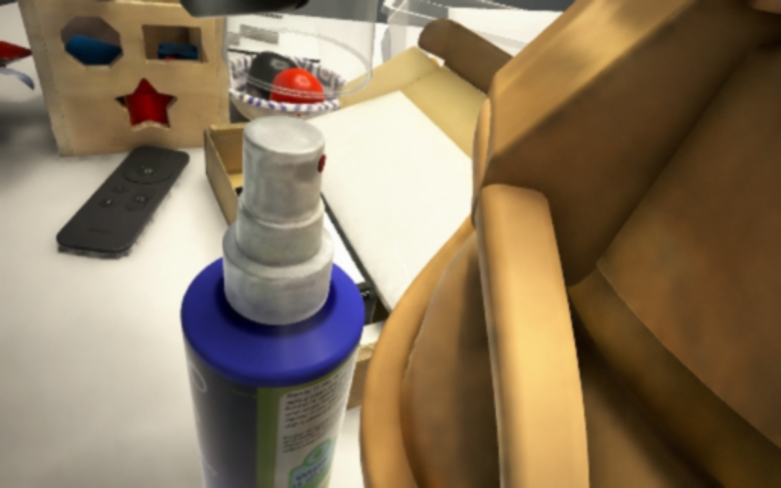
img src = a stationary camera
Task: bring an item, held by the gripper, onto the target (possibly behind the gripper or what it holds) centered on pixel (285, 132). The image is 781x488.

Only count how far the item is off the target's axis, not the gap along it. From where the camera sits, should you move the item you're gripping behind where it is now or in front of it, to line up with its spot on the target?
Behind
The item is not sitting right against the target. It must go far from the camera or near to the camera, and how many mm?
Far from the camera, by 5 mm.
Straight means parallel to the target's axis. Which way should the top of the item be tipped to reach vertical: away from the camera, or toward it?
away
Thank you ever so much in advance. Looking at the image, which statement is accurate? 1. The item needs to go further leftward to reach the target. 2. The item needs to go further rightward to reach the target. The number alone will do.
1
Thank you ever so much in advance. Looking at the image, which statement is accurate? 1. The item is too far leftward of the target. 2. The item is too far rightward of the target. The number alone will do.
2
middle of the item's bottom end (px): (299, 62)
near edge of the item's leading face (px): (297, 97)
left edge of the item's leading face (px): (221, 50)
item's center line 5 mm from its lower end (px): (301, 35)
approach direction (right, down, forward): [-0.19, 0.77, 0.61]
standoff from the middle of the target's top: 17 mm
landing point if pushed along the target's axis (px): (294, 144)
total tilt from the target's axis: 5 deg
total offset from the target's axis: 5 mm
